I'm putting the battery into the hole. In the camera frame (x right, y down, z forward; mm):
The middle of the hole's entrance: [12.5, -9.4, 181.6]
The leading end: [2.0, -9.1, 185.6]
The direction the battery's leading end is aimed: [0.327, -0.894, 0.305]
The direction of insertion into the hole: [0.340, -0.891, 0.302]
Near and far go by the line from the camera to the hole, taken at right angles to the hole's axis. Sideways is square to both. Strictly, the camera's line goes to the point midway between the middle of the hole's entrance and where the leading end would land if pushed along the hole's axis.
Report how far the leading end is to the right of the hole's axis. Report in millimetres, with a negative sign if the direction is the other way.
-10
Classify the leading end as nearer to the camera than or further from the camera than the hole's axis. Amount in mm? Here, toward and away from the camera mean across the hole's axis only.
Further, 5 mm
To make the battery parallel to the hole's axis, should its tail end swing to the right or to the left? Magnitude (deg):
Left, 1°
